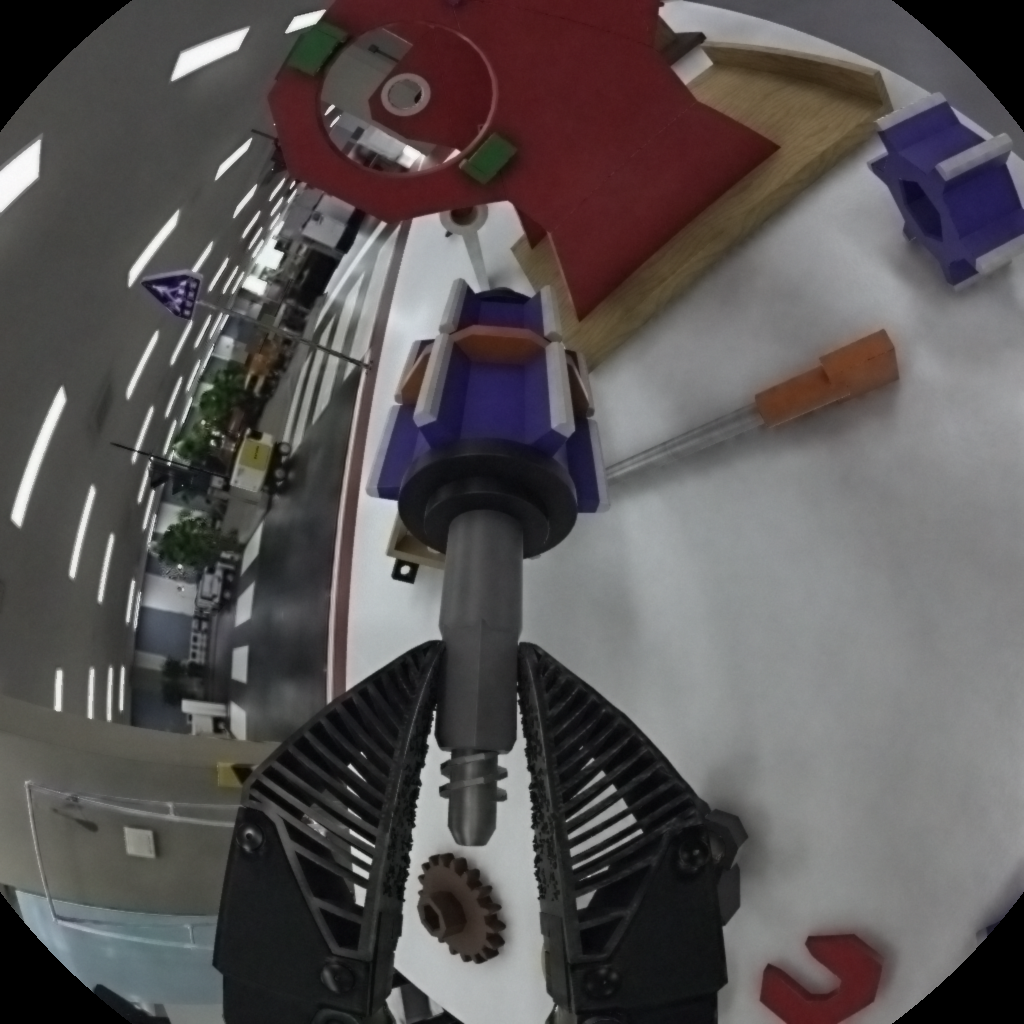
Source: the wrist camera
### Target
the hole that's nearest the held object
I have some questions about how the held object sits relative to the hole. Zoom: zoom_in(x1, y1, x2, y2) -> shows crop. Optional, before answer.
zoom_in(380, 140, 610, 370)
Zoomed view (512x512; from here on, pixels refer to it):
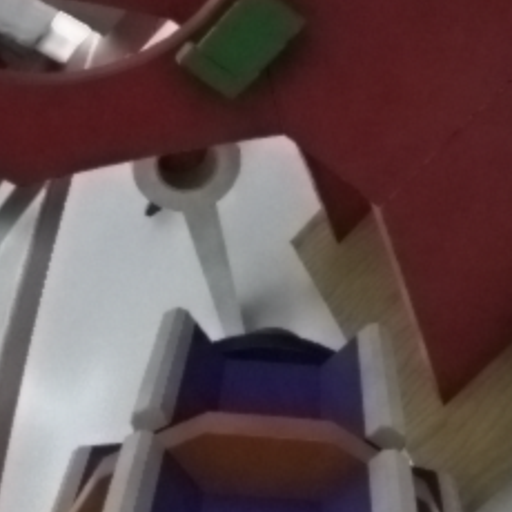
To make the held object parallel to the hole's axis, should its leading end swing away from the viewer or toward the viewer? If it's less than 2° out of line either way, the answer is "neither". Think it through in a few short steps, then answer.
Leading end at (272, 360)
50 mm back along its center line: (263, 477)
If it were straight, that would be at (324, 485)
The difference has a component of 26.4 px toward the viewer
At about 4.24 px/mm, that's 26.4 / 4.24 = 6.2 mm
Its tail end leans asin(6.2 / 50) = 7° that way, so its leading end points away from the viewer
So: Toward
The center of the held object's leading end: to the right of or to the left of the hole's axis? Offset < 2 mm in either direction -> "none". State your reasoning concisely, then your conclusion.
Leading end at (272, 360), hole at (186, 164)
Gap along the axis ≈ 159.8 mm
Pushed straight in, it lands at (185, 162)
Its miss has a component of 0.6 px to the left
Scale that way ≈ 2.83 px/mm
Offset = 0.6 / 2.83 = 0.2 mm
So: none
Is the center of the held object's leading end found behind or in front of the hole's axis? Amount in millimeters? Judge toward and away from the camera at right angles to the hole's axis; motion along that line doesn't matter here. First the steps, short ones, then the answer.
Leading end at (272, 360), hole at (186, 164)
Gap along the axis ≈ 159.8 mm
Pushed straight in, it lands at (185, 162)
Its miss has a component of 1.8 px toward the viewer
Scale that way ≈ 2.51 px/mm
Offset = 1.8 / 2.51 = 0.7 mm
So: 0.7 mm in front
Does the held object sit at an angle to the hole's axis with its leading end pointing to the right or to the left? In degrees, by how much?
11° right
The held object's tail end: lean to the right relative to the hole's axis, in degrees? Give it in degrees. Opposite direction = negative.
-11
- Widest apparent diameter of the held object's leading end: 81 px
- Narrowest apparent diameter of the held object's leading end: 70 px
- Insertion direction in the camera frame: [-0.21, -0.81, 0.54]
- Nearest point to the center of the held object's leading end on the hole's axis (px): (274, 362)
